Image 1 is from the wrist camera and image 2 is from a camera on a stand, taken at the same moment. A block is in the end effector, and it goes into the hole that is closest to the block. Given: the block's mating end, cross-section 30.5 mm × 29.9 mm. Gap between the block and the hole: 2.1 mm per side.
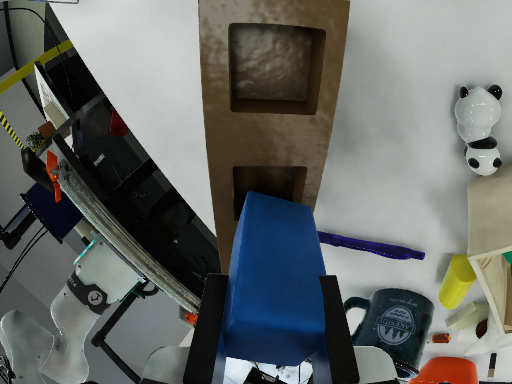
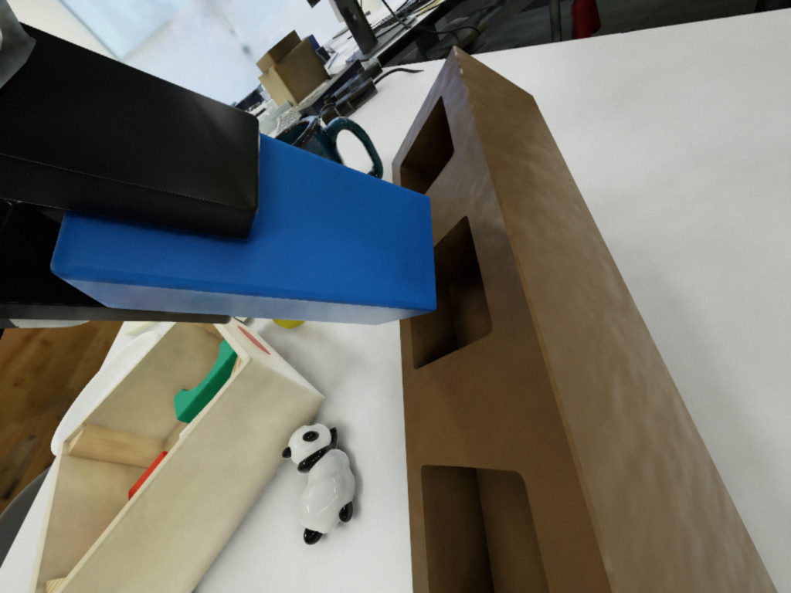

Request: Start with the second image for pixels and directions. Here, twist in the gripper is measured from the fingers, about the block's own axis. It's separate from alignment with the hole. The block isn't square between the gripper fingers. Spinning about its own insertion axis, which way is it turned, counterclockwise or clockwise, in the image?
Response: clockwise
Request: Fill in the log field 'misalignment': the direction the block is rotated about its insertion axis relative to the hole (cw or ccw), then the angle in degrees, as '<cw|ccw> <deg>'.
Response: cw 14
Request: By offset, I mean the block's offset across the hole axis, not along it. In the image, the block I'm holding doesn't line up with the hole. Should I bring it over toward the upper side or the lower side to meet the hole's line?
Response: lower
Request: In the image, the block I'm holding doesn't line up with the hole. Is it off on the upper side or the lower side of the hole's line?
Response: upper
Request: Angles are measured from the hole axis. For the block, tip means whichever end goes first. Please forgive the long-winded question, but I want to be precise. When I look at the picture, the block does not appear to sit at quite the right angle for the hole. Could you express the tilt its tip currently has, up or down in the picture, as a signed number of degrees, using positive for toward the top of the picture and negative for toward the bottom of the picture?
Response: +3°
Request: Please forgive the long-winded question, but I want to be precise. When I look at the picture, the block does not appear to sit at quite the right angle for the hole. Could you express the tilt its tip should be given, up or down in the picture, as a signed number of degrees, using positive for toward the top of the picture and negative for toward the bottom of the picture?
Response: -3°
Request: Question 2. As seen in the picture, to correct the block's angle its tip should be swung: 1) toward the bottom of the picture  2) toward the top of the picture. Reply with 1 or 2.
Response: 1
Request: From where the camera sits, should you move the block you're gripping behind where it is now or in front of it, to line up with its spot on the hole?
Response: In front
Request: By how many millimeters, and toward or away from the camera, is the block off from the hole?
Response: 5 mm away from the camera.
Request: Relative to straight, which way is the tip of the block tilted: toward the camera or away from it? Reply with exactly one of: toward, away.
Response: away
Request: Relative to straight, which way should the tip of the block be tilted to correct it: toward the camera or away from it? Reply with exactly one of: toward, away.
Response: toward
